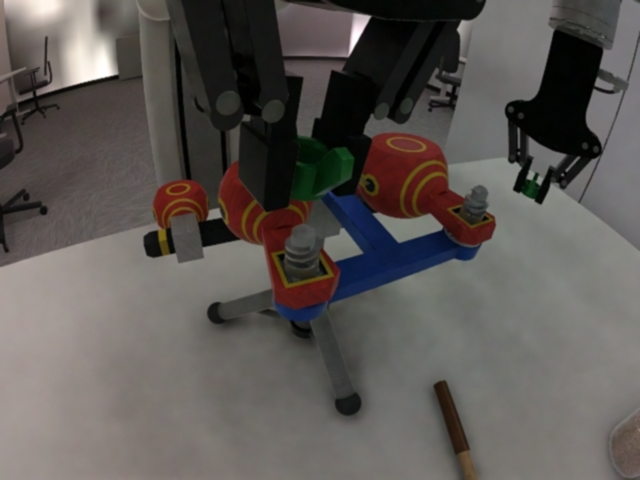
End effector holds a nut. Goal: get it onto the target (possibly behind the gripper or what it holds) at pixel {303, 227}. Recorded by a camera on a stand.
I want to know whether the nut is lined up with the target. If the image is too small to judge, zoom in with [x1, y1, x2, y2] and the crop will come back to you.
[210, 100, 410, 300]
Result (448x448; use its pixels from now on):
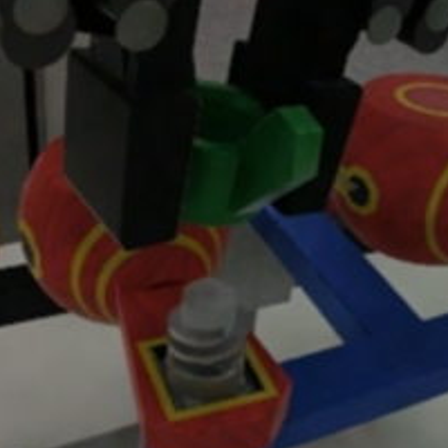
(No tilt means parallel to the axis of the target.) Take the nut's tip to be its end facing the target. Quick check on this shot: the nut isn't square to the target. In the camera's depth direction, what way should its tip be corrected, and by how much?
Toward the camera, 5°
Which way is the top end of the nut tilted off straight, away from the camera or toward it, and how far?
Toward the camera, 5 degrees
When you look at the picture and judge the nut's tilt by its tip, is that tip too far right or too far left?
The tip is too far left.
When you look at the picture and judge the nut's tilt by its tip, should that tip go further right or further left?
The tip should go further right.
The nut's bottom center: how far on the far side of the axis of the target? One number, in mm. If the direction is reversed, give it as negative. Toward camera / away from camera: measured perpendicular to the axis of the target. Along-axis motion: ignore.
7.1
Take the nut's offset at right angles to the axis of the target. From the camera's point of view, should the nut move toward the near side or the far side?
Toward the near side.
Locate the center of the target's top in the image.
(209, 286)
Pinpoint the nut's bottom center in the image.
(197, 185)
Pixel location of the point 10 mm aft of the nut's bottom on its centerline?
(212, 119)
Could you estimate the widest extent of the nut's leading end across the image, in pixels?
139
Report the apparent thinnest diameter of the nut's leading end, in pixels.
78
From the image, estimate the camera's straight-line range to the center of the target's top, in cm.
9.5 cm
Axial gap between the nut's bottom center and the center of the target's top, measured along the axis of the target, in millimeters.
10.7 mm
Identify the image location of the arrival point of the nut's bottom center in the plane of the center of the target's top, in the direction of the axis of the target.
(193, 253)
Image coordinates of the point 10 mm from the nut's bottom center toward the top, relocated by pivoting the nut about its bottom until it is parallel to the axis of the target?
(201, 115)
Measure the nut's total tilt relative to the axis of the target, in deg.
10
